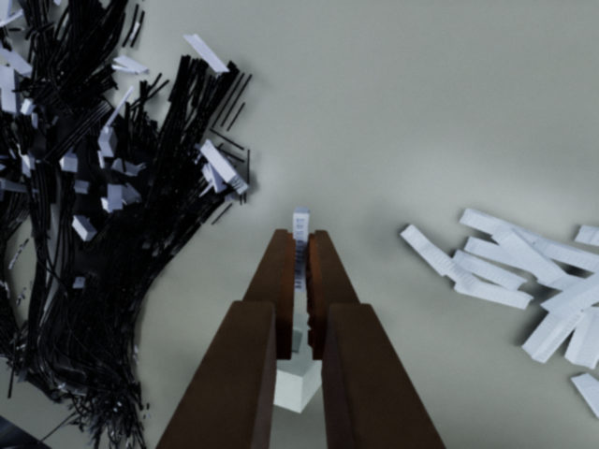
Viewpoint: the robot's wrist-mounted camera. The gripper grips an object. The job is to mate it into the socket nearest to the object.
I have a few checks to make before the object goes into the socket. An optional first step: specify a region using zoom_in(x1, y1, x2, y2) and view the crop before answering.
zoom_in(230, 180, 440, 390)
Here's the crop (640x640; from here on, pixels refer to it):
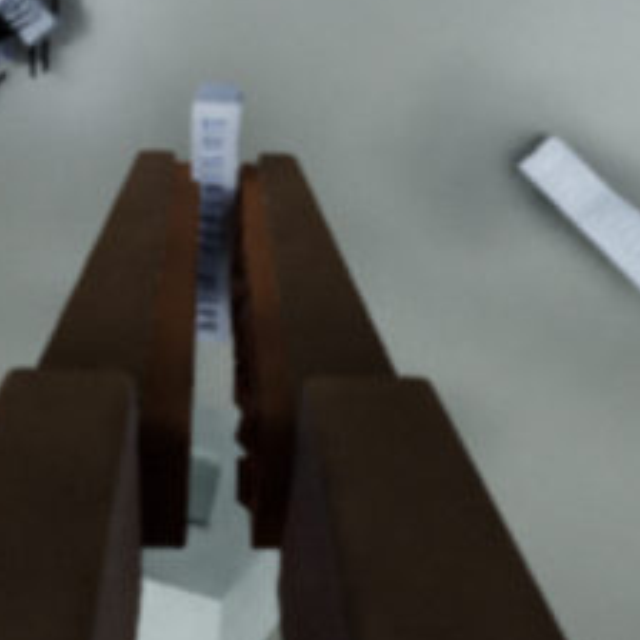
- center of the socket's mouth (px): (188, 482)
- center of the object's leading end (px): (211, 321)
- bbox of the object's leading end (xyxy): [188, 299, 232, 345]
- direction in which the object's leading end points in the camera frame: [-0.03, 0.91, 0.41]
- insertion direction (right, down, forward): [-0.03, 0.90, 0.43]
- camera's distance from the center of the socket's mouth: 10.2 cm
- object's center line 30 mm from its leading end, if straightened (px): (218, 102)
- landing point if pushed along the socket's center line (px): (205, 486)

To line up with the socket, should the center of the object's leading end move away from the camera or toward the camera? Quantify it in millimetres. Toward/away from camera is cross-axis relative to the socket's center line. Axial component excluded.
0 mm

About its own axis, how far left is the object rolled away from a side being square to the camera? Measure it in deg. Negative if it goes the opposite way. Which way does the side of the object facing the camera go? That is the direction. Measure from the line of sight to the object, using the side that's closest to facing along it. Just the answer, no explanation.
5

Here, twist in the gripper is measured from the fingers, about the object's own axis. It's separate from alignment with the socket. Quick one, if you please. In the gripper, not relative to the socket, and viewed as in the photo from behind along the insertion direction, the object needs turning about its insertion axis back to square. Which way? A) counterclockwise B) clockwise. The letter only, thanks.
A

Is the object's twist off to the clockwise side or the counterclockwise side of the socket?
counterclockwise

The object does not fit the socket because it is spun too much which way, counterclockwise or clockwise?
counterclockwise

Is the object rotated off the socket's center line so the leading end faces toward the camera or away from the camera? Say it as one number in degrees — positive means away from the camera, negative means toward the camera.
-1
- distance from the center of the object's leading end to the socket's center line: 3 mm
